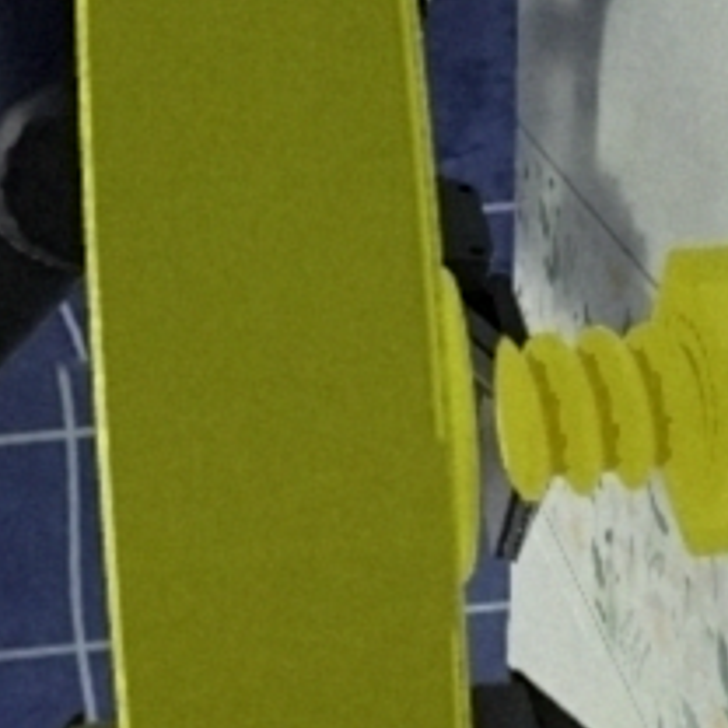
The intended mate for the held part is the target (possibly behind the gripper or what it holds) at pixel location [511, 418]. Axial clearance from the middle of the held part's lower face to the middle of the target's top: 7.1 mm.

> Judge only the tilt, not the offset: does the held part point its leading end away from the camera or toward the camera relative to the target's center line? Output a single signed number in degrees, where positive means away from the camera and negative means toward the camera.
-2
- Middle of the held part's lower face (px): [453, 424]
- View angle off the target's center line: 78°
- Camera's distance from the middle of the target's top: 18.0 cm
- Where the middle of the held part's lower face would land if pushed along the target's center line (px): [506, 420]
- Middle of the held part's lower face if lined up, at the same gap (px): [457, 423]
